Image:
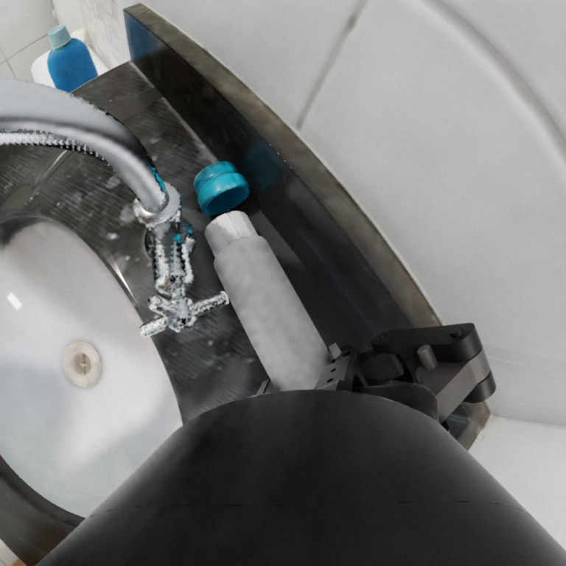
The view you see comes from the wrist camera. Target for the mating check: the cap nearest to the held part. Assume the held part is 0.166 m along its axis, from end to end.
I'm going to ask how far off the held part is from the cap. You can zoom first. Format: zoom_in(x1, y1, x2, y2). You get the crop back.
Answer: zoom_in(170, 80, 460, 370)
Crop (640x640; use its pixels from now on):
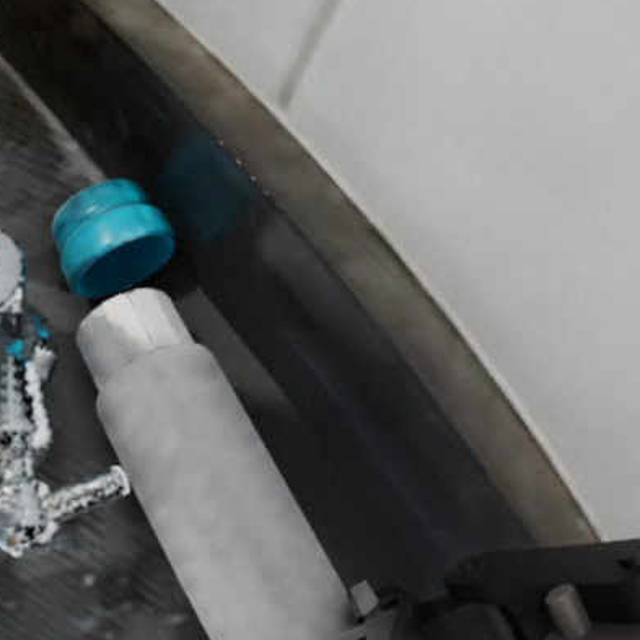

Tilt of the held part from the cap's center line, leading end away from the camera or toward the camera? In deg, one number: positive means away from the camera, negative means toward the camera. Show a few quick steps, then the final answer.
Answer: If it were straight, the held part would be seen about 71° from end-on
It's seen about 60° from end-on
Its rear end leans 71 - 60 = 11° toward the camera, so its leading end points away from the camera
Answer: +11

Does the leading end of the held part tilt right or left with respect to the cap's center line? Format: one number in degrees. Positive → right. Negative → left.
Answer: 0

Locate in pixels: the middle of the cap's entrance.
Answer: [126, 266]

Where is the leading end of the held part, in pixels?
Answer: [123, 321]

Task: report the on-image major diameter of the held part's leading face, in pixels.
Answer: 102

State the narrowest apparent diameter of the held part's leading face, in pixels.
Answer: 50

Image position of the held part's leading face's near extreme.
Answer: [109, 297]

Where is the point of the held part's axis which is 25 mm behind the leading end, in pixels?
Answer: [155, 384]

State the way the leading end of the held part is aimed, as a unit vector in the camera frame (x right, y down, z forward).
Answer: [-0.47, -0.85, 0.25]

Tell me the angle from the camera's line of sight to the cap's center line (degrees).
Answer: 67

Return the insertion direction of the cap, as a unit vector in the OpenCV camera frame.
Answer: [-0.48, -0.88, 0.05]

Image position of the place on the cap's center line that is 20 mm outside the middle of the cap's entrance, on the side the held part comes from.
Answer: [152, 316]

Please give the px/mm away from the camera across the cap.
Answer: 1.2

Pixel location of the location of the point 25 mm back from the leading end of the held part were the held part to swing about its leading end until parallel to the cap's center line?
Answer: [157, 388]

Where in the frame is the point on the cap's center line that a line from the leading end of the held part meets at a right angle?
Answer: [148, 308]

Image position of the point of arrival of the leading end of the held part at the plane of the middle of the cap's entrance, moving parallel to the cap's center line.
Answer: [101, 279]
